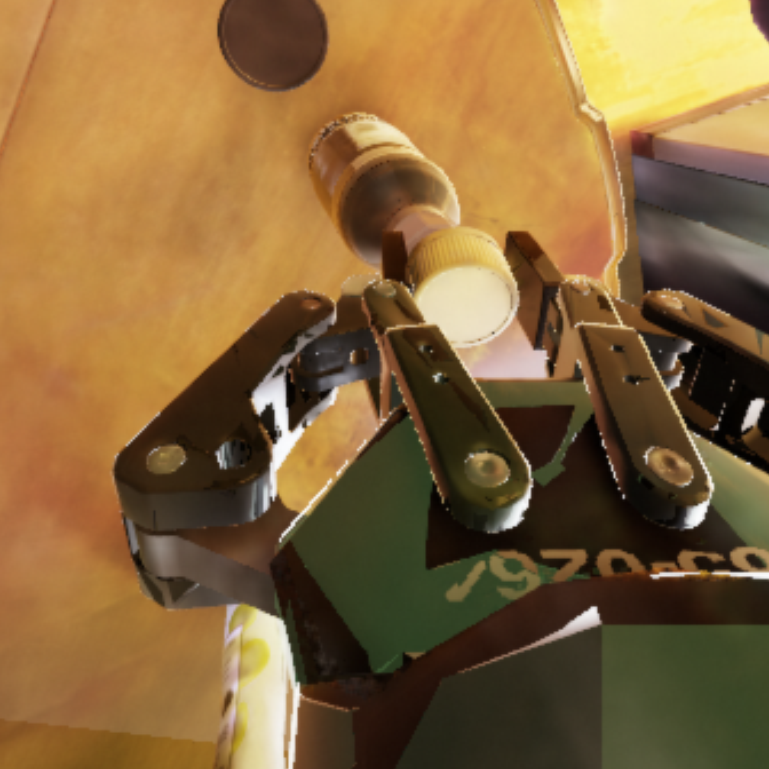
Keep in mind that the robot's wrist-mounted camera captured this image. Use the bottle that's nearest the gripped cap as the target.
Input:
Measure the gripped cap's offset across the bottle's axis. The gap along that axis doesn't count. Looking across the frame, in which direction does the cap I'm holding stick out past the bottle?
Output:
To the right.
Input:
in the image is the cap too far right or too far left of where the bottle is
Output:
too far right
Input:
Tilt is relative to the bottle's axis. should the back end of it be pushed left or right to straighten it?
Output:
right
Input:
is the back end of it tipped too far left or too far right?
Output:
left
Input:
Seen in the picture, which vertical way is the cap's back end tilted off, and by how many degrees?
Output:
Down, 12°
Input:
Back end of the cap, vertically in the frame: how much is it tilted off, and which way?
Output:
12°, down
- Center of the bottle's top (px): (437, 261)
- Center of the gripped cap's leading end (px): (454, 270)
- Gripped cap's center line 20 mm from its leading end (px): (465, 309)
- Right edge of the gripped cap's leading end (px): (504, 271)
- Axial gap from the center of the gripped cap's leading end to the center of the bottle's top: 7.1 mm
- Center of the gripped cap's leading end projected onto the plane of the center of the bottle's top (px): (447, 262)
